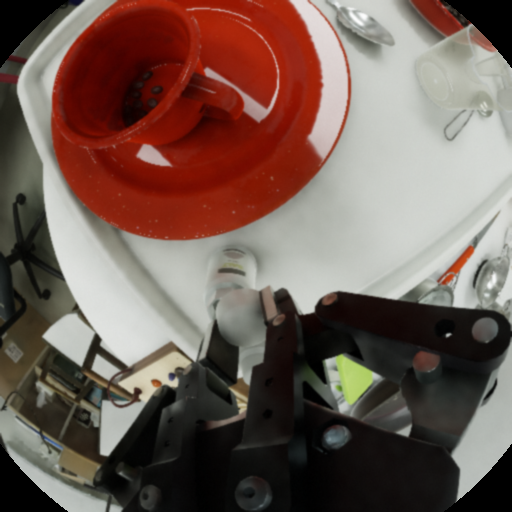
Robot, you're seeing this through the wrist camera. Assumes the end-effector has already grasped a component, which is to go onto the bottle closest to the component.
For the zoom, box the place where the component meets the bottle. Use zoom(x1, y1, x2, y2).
zoom(180, 230, 330, 380)
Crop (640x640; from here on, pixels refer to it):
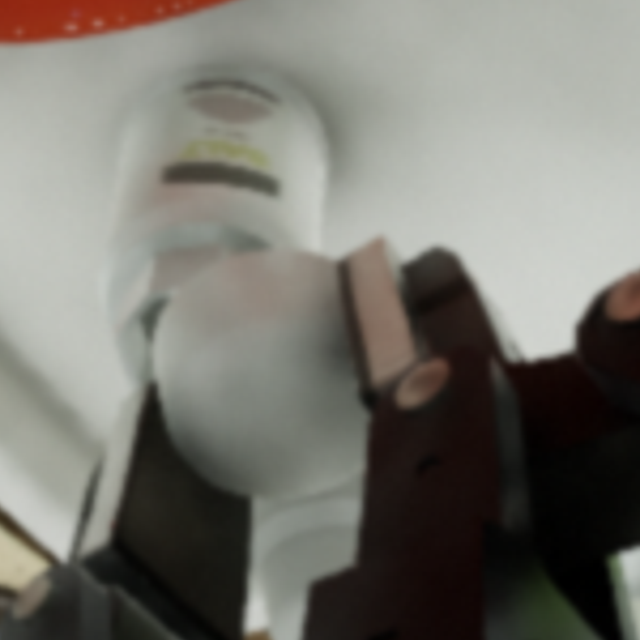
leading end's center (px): [273, 351]
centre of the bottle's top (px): [201, 354]
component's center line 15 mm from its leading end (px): [285, 424]
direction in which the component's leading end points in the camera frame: [-0.15, -0.38, 0.91]
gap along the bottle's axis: 10.9 mm
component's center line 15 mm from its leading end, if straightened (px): [273, 426]
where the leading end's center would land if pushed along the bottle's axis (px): [273, 305]
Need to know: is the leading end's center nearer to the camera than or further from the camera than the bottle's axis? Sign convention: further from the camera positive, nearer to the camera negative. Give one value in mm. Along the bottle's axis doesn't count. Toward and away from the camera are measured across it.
-9.8
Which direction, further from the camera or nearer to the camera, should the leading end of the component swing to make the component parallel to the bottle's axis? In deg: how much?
nearer, 1 degree
